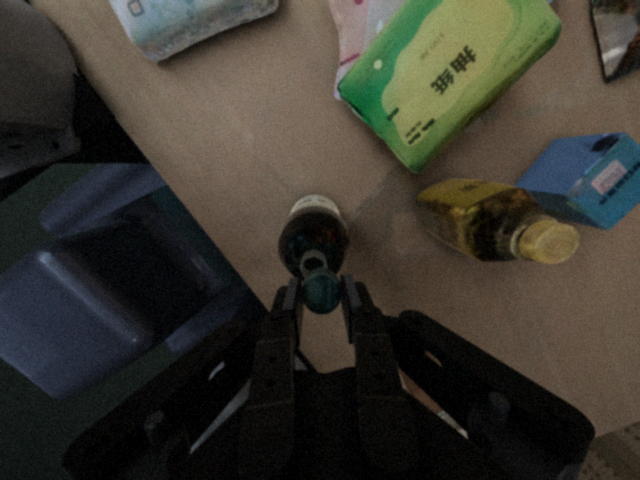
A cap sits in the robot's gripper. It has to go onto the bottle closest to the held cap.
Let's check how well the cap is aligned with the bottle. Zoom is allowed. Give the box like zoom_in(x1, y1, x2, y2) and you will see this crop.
zoom_in(280, 220, 380, 320)
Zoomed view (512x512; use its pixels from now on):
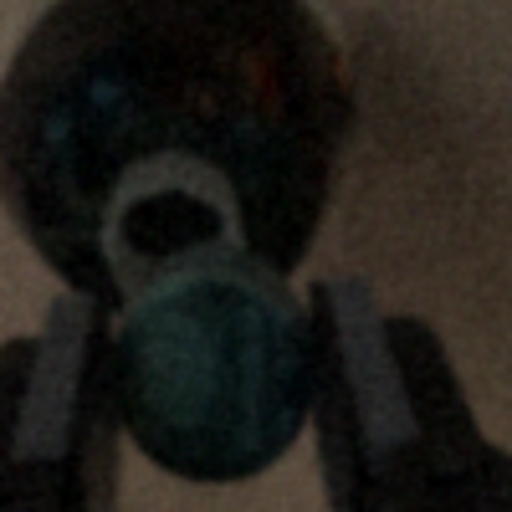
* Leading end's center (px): (212, 341)
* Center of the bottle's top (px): (172, 245)
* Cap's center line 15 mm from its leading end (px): (211, 380)
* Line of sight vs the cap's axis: 17°
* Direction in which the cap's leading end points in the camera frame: [0.01, -0.10, 0.99]
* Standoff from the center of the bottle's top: 0.0217 m
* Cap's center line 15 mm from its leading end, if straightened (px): (215, 405)
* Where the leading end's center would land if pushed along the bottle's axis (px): (209, 266)
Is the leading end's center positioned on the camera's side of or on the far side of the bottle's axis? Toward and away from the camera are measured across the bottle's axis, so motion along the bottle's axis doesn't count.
Far side
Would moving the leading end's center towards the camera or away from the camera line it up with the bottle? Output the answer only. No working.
Towards
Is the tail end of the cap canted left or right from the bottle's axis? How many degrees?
Left, 1°
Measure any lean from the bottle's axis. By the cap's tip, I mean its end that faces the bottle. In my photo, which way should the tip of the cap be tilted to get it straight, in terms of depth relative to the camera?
Toward the camera
